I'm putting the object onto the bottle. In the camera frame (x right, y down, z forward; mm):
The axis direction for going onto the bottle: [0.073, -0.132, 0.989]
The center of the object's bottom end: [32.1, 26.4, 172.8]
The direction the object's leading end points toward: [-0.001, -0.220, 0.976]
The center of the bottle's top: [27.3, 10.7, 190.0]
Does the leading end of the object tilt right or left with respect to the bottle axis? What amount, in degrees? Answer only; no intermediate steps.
left, 4°
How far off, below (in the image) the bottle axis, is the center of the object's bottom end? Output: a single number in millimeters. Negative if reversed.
+13.3
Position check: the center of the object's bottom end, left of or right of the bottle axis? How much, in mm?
right, 6.3 mm
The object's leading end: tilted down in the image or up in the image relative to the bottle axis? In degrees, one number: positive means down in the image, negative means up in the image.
-5
